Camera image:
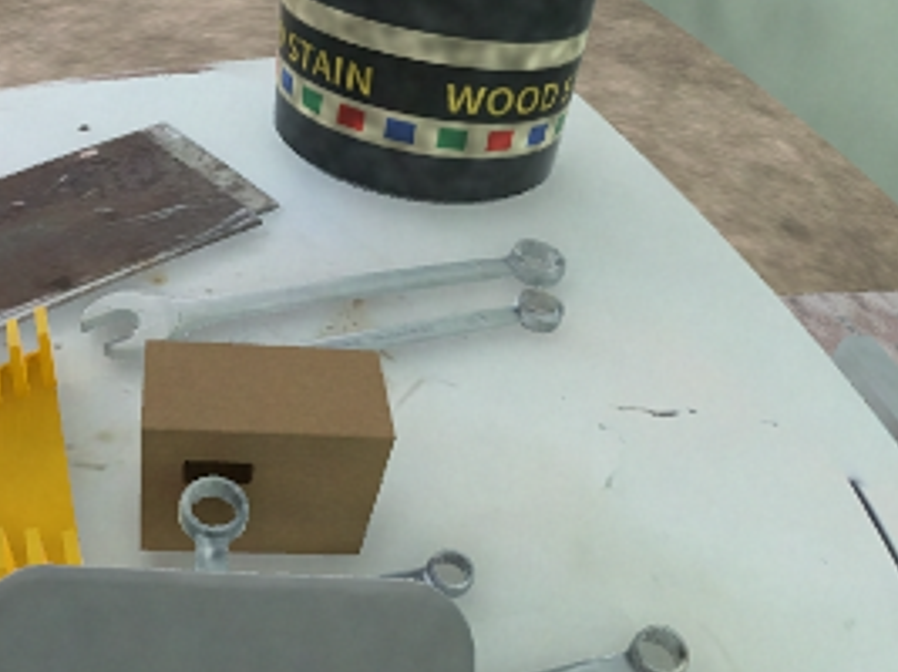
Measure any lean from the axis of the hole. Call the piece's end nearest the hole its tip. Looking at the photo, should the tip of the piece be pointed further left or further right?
It should be pointed further left.
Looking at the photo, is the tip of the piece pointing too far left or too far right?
It's pointing too far right.
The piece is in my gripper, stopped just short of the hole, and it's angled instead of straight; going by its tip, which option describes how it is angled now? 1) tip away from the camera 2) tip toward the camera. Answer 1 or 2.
2
